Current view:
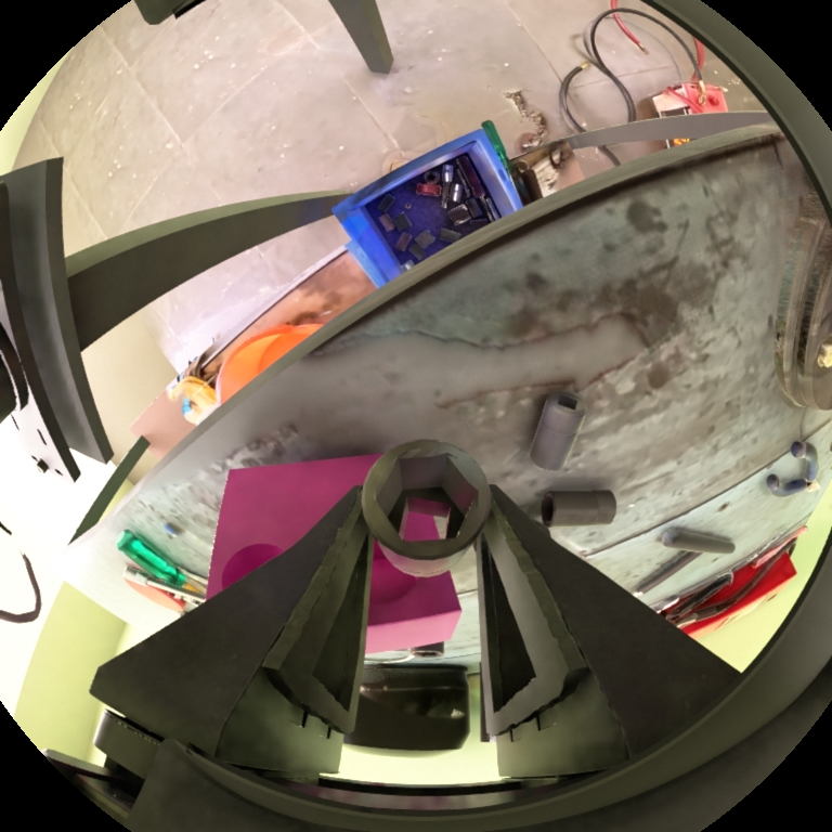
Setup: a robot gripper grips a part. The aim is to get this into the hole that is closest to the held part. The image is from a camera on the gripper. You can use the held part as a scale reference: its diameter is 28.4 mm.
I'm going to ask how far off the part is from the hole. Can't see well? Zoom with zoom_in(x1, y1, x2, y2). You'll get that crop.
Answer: zoom_in(260, 390, 550, 680)
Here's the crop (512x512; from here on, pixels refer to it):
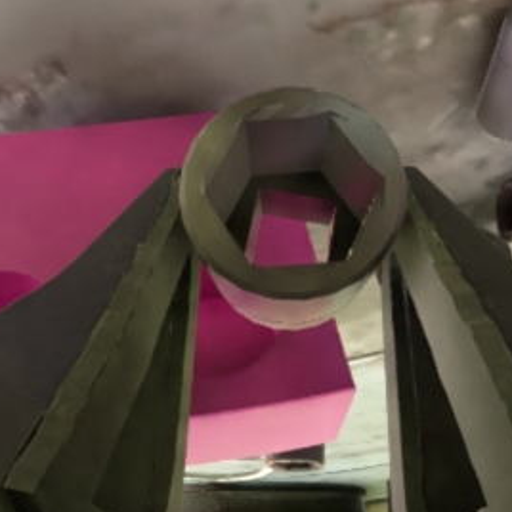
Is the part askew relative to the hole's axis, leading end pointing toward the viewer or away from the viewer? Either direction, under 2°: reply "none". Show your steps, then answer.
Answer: If it were straight, the part would be seen about 33° from end-on
It's seen about 13° from end-on
Its tail end leans 33 - 13 = 20° toward the viewer, so its leading end points away from the viewer
=> away
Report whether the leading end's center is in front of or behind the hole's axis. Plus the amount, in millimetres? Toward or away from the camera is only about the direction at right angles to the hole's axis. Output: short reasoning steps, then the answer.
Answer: Leading end at (289, 252), hole at (208, 310)
Gap along the axis ≈ 25.3 mm
Pushed straight in, it lands at (285, 315)
Its miss has a component of 7.0 px toward the viewer
Scale that way ≈ 4.05 px/mm
Offset = 7.0 / 4.05 = 1.7 mm
=> in front, 1.7 mm
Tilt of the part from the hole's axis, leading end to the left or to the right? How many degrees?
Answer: right, 3°
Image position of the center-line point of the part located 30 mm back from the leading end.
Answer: (292, 204)
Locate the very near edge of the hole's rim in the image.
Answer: (208, 377)
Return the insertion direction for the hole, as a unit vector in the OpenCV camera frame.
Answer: [-0.02, 0.79, 0.61]
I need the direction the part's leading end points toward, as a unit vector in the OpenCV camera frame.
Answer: [0.01, 0.53, 0.85]
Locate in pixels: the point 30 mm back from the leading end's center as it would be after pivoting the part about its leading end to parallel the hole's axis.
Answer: (297, 139)
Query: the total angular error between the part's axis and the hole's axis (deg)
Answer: 20°
